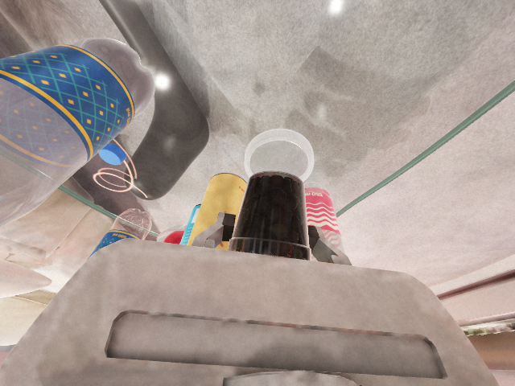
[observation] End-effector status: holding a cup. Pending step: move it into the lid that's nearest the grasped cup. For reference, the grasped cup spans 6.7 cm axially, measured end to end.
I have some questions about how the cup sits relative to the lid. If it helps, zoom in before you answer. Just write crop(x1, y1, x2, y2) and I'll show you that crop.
crop(200, 90, 360, 250)
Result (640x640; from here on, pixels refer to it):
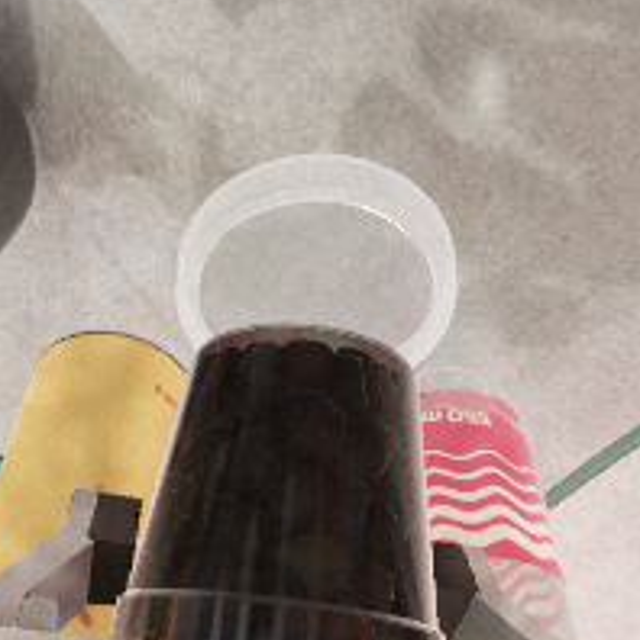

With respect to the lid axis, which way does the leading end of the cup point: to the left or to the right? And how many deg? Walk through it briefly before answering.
Leading end at [302, 374]
50 mm back along its center line: [280, 596]
If it were straight, that would be at [301, 566]
The difference has a component of 23.1 px to the left
At about 5.2 px/mm, that's 23.1 / 5.2 = 4.4 mm
Its rear end leans asin(4.4 / 50) = 5° that way, so its leading end points to the right
Answer: Right, 5°

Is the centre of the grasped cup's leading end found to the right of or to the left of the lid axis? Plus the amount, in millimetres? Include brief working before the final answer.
Leading end at [302, 374], lid at [313, 307]
Gap along the axis ≈ 23.3 mm
Pushed straight in, it lands at [302, 308]
Its miss has a component of 11.1 px to the left
Scale that way ≈ 4.05 px/mm
Offset = 11.1 / 4.05 = 2.7 mm
Answer: Left, 2.7 mm

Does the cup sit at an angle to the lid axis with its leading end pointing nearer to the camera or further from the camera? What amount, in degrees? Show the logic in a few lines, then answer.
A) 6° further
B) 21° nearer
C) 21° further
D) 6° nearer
If it were straight, the cup would be seen about 45° from end-on
It's seen about 66° from end-on
Its rear end leans 66 - 45 = 21° further from the camera, so its leading end points nearer to the camera
Answer: B

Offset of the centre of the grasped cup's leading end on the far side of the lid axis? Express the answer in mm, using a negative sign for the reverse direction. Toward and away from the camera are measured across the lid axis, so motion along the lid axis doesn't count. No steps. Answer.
+0.3

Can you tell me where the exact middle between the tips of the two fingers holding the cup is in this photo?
[274, 535]

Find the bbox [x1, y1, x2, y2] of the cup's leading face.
[192, 321, 416, 414]

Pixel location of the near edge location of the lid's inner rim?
[313, 200]

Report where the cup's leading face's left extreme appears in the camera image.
[193, 366]

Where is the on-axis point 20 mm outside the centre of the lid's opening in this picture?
[314, 362]

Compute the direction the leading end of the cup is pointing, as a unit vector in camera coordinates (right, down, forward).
[0.12, -0.93, 0.35]

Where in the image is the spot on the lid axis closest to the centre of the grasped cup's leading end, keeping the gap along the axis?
[314, 373]
